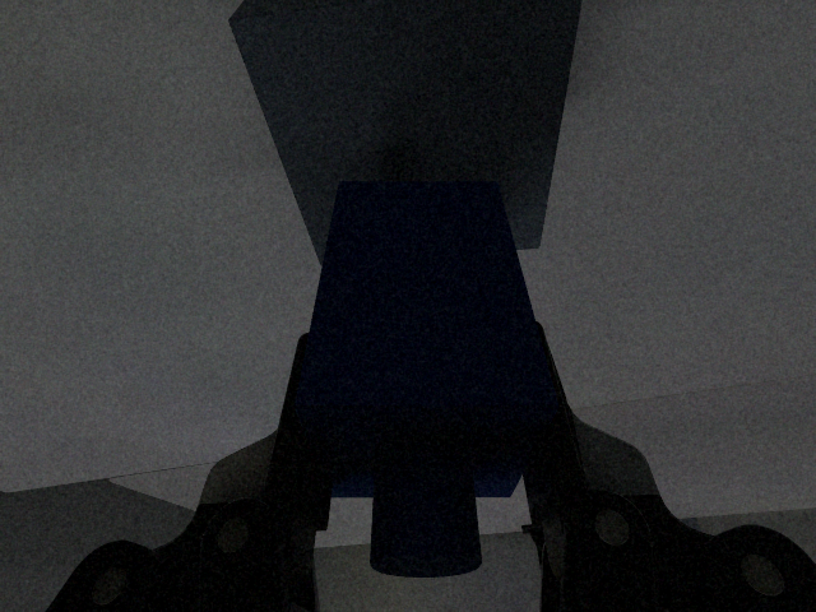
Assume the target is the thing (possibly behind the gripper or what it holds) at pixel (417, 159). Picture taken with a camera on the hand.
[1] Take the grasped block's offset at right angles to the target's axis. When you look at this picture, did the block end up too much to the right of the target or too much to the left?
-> left
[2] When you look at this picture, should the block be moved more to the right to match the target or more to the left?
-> right
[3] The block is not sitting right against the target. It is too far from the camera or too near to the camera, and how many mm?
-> Too far from the camera, by 14 mm.
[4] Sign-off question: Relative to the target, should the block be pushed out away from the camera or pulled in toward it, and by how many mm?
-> In toward the camera, 14 mm
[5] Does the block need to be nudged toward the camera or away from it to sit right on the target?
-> Toward it
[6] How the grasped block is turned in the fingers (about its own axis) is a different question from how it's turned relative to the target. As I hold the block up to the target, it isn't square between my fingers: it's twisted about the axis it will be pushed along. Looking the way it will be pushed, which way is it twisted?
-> Clockwise
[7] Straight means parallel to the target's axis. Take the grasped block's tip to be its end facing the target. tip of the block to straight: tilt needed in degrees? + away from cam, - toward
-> -3°
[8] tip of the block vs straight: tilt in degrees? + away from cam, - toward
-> +3°
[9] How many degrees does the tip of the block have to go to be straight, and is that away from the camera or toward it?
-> 3°, toward the camera
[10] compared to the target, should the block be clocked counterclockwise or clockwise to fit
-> counterclockwise
